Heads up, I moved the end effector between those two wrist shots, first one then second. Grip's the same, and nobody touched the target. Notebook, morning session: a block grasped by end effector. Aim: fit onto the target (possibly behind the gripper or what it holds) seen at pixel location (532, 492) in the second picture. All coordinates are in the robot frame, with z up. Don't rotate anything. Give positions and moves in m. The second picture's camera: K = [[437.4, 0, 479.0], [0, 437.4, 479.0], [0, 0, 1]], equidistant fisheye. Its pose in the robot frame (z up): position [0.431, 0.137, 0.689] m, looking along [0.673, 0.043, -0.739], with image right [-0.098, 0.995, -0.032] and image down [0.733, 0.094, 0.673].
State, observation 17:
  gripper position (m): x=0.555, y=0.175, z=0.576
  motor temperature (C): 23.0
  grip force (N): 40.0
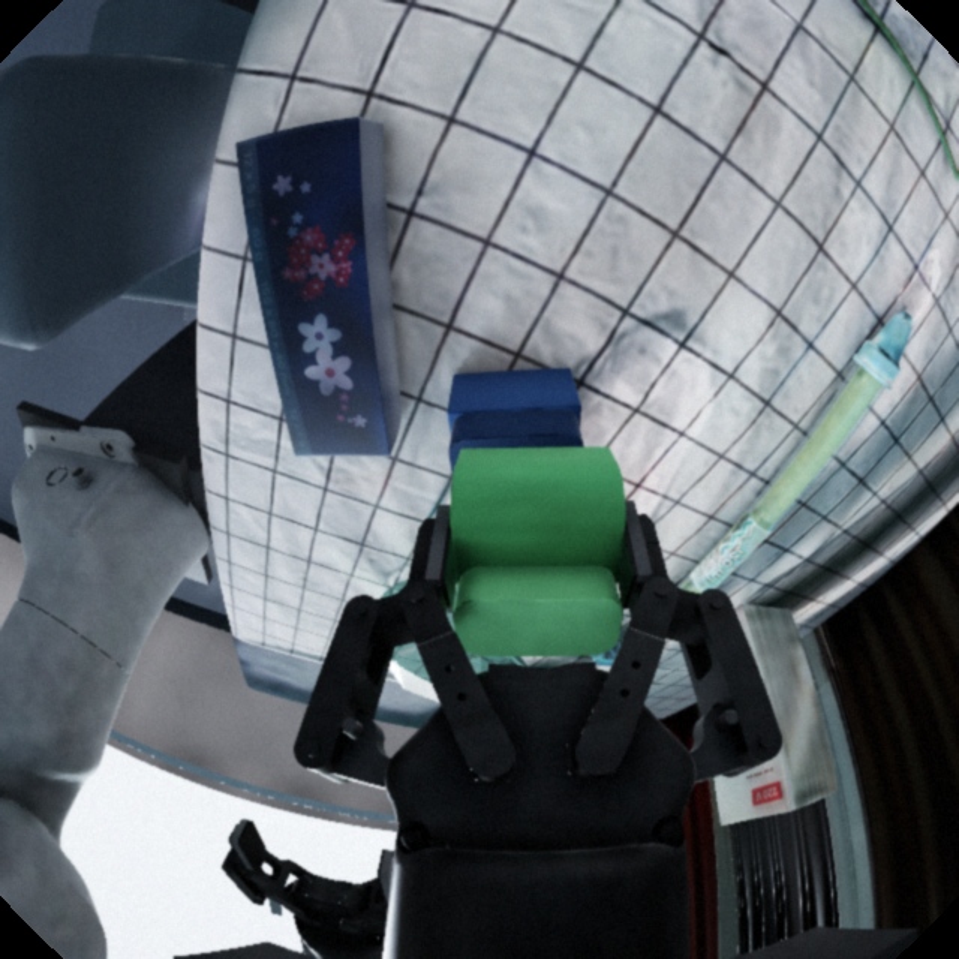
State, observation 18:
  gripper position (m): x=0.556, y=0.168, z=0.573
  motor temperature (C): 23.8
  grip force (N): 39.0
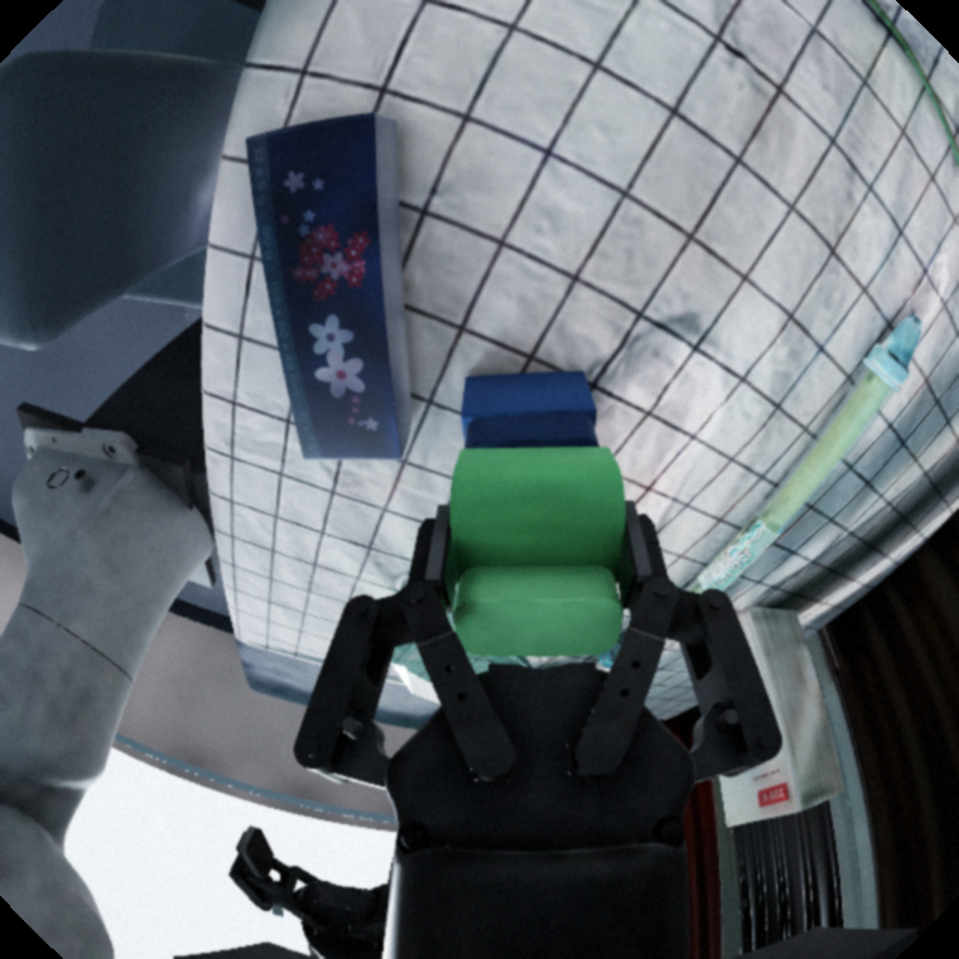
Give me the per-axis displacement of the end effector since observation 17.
x=0.001, y=-0.007, z=-0.003

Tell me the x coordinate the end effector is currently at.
0.556 m

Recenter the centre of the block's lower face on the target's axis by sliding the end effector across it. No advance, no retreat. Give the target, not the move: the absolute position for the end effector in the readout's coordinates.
x=0.555, y=0.167, z=0.573
